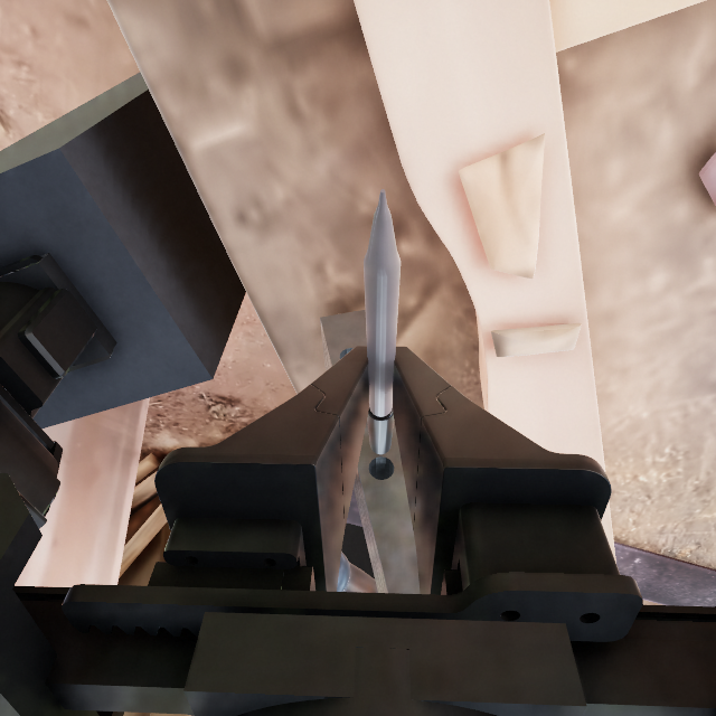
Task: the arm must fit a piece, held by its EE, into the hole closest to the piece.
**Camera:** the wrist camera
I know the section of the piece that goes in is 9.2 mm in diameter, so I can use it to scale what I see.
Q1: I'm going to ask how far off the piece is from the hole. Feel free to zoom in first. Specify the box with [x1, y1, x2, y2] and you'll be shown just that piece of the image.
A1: [300, 380, 420, 500]
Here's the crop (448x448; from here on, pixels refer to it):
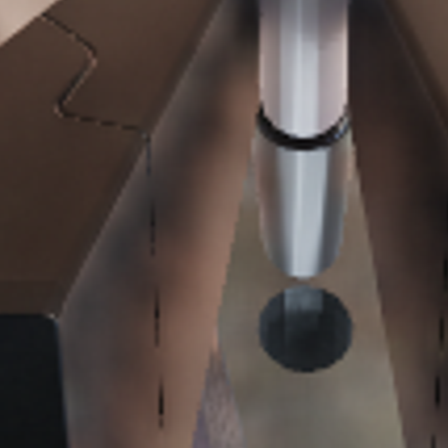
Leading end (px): [302, 243]
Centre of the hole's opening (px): [305, 328]
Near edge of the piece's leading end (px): [300, 281]
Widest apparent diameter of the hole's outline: 97 px
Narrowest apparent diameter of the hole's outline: 86 px
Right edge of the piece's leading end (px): [341, 245]
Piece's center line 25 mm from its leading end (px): [303, 165]
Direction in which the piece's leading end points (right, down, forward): [0.03, 0.44, 0.90]
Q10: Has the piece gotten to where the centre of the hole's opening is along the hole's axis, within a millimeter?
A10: No
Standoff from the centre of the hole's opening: 8 mm
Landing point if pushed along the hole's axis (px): [301, 281]
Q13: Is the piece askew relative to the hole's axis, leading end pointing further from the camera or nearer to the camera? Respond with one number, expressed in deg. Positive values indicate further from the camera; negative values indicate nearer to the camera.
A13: +13
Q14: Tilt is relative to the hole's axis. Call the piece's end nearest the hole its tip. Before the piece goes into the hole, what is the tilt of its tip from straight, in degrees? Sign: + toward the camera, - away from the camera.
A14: -13°
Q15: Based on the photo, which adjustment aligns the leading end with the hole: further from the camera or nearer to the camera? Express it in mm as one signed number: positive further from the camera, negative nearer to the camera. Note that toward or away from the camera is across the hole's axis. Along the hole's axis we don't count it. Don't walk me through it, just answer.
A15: -6
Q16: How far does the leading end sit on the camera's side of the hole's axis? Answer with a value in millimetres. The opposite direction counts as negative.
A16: -6
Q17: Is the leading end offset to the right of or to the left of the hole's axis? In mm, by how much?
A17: 1 mm left
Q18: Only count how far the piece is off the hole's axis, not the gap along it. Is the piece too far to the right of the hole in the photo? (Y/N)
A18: N
